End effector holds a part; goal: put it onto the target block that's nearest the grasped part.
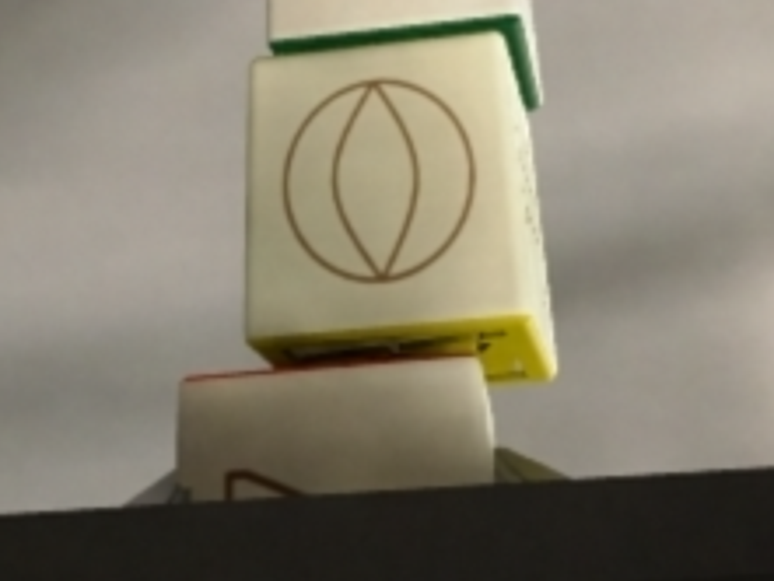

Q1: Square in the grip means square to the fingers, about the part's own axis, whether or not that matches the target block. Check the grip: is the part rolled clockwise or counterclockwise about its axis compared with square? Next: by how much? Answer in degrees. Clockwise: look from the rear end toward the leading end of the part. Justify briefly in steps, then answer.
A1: Across its leading end, its midline runs from [205, 403] to [485, 379]
Square in the fingers, that would run from [203, 399] to [485, 383]
So it's rolled about 8° counterclockwise
Answer: counterclockwise, 8°
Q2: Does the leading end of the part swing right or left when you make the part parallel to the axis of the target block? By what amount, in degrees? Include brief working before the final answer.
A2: Leading end at [344, 391]
10 mm back along its center line: [350, 502]
If it were straight, that would be at [348, 502]
The difference has a component of 2.0 px right
At about 9.82 px/mm, that's 2.0 / 9.82 = 0.2 mm
Its rear end leans asin(0.2 / 10) = 1° that way, so its leading end points left
Answer: right, 1°
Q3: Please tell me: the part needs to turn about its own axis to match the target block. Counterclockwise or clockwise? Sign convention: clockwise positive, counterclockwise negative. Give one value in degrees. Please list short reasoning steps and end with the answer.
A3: Across its leading end, its midline runs from [205, 403] to [485, 379]
Matched to the target block, that would run from [208, 405] to [484, 376]
So it's rolled about 5° clockwise
Answer: -5
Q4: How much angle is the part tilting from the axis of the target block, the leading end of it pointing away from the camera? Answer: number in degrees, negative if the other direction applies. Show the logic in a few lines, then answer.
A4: If it were straight, the part would be seen about 79° from end-on
It's seen about 80° from end-on
Its rear end leans 80 - 79 = 1° farther from the camera, so its leading end points closer to the camera
Answer: -1
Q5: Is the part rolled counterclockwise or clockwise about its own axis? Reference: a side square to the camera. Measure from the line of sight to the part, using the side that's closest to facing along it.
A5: counterclockwise
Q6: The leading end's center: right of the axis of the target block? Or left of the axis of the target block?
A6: left
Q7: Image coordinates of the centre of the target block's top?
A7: [409, 365]
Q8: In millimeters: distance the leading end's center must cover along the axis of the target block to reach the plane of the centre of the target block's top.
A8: 2.2 mm
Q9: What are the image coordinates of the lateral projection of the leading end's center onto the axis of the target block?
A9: [411, 388]
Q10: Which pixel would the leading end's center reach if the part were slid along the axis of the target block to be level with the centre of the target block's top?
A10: [344, 367]
